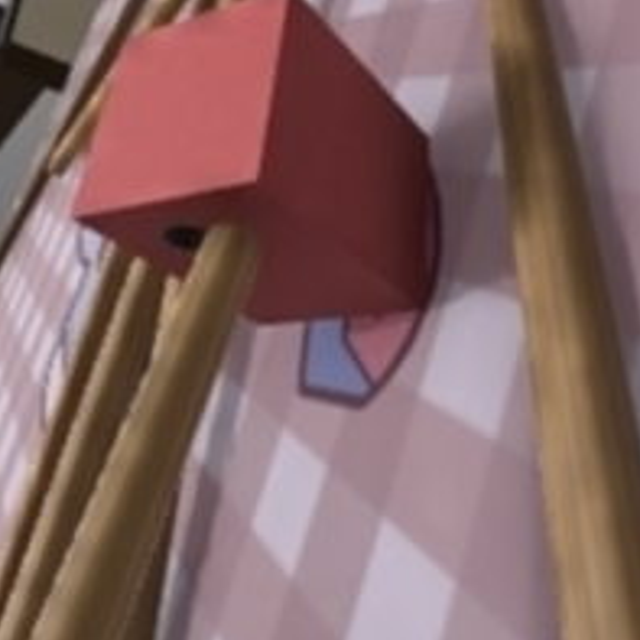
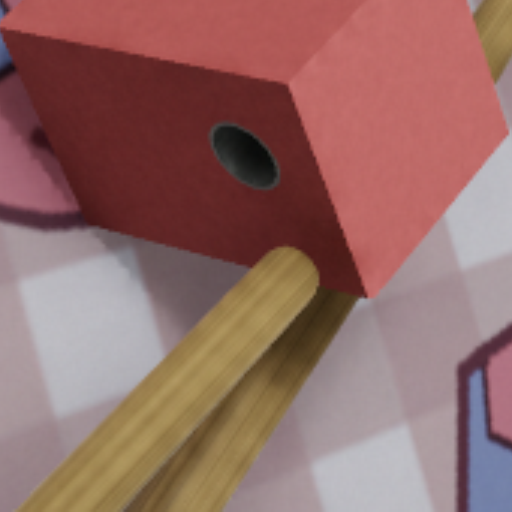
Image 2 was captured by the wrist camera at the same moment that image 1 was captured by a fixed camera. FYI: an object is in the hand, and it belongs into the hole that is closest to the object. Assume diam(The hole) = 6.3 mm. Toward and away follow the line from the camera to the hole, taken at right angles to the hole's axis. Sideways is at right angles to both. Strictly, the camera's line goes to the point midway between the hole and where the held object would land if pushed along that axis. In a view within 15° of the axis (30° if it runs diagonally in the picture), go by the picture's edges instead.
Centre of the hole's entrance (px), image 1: (192, 239)
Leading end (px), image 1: (238, 232)
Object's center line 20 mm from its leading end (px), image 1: (143, 470)
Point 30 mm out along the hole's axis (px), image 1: (116, 602)
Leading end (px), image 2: (297, 267)
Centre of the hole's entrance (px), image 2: (244, 156)
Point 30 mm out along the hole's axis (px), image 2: (2, 415)
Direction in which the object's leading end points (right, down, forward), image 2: [0.48, -0.43, 0.77]
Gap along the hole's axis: 2.3 mm
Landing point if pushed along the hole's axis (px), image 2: (313, 248)
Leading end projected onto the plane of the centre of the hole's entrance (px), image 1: (243, 209)
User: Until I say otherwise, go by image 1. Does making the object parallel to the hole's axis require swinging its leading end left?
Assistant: Yes
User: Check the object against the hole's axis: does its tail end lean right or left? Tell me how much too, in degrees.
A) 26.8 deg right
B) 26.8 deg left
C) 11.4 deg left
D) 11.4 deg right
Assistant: C
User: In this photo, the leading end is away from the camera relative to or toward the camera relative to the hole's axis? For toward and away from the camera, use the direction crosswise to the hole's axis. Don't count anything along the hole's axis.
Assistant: Toward
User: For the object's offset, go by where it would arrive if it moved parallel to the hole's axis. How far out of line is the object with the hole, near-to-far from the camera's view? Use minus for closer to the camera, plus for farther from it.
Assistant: -9.0 mm
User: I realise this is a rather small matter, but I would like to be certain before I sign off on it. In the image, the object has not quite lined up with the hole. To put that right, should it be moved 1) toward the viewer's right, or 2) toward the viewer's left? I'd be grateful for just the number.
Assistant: 2
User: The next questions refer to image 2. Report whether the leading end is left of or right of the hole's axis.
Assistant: Right
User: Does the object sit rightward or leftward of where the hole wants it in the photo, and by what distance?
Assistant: Rightward, 9.3 mm
